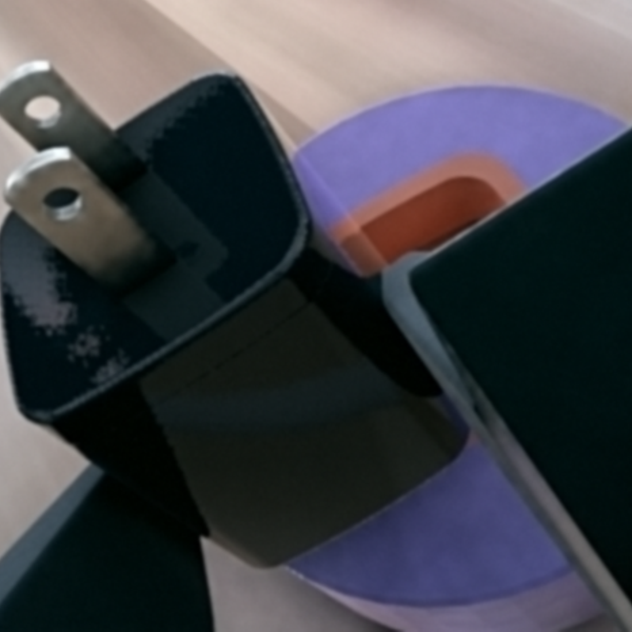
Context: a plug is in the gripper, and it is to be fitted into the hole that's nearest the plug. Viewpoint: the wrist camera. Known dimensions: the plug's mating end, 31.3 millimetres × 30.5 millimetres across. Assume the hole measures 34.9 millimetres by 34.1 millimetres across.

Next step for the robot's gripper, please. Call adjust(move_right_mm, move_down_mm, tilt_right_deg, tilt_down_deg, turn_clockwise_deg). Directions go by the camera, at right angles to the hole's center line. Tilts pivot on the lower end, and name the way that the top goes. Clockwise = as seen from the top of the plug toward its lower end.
adjust(9.0, -19.9, 4, 4, 1)

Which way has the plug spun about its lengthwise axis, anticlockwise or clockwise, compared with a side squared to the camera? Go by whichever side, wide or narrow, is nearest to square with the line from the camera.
Clockwise

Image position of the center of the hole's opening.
[422, 305]

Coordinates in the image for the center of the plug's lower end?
[319, 407]

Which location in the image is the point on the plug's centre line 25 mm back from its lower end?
[207, 299]

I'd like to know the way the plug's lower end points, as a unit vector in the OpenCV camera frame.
[0.50, 0.59, 0.63]

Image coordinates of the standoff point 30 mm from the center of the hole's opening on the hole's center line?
[342, 190]

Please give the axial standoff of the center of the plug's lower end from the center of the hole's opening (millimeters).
18

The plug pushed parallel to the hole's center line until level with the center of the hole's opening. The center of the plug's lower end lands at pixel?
[373, 459]

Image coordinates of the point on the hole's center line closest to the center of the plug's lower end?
[378, 242]
